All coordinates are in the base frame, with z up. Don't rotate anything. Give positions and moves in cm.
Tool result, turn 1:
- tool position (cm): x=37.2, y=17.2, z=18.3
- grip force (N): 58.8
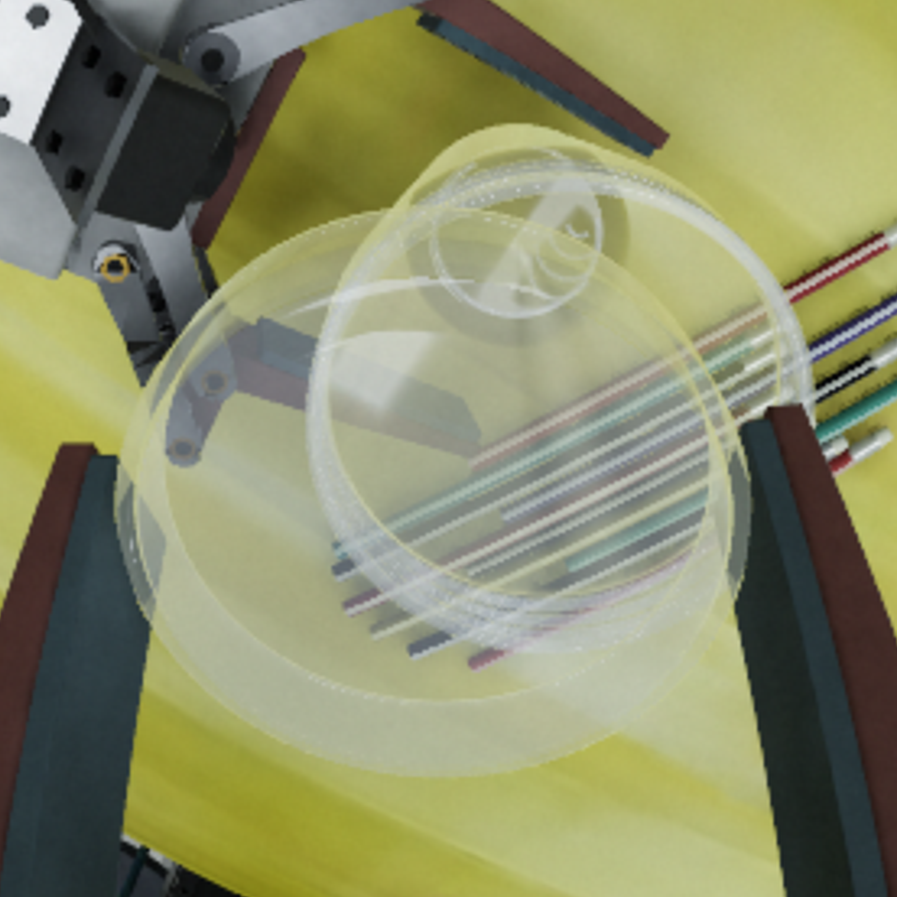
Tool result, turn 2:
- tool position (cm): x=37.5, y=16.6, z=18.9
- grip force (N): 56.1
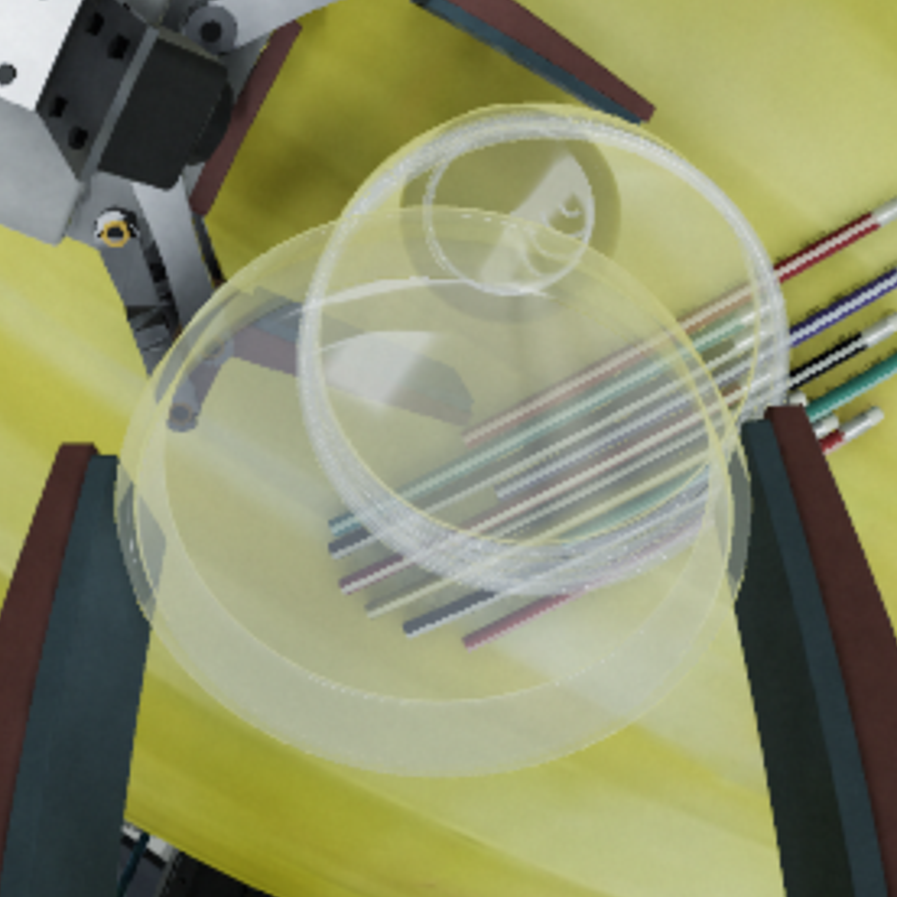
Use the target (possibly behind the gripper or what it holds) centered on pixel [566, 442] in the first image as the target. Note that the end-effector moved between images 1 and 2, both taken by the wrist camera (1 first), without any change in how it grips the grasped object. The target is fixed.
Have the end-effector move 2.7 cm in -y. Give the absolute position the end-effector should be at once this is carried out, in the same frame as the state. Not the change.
x=37.5, y=13.9, z=18.9
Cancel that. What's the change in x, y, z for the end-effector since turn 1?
x=0.3, y=-0.6, z=0.6
